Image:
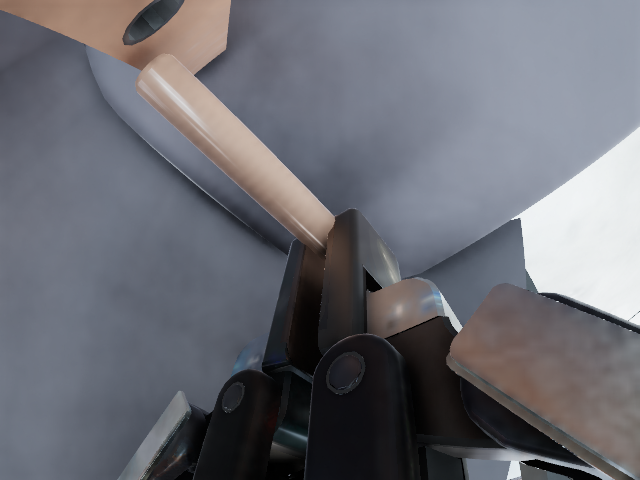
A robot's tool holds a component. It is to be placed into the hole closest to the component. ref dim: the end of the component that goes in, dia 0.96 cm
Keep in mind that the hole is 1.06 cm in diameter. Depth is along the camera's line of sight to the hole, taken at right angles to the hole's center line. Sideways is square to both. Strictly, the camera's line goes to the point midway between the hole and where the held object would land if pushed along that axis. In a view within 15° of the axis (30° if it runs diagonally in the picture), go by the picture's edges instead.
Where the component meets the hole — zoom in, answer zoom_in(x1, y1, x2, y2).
zoom_in(20, 0, 330, 310)
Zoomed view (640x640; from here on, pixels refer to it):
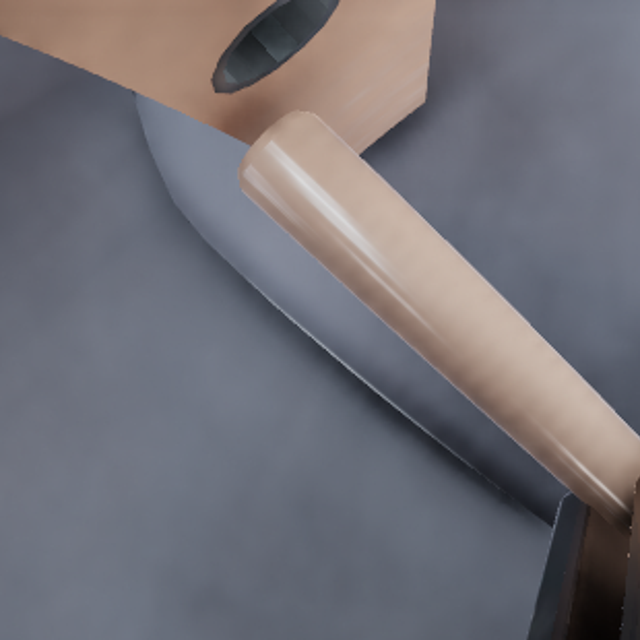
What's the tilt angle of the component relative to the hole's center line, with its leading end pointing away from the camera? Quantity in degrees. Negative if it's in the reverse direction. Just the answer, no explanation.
-1.1
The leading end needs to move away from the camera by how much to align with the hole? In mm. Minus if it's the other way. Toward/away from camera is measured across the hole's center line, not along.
-8
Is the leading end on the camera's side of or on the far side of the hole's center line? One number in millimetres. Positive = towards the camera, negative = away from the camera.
-8
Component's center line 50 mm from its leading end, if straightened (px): (589, 502)
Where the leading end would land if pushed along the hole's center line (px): (238, 108)
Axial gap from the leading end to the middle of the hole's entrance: 5 mm
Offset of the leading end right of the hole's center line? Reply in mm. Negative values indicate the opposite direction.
-6
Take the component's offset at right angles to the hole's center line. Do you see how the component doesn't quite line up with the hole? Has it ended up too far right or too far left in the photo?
It's ended up too far left.
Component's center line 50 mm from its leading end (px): (614, 473)
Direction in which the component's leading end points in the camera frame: [-0.62, -0.58, -0.53]
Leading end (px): (268, 143)
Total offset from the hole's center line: 10 mm
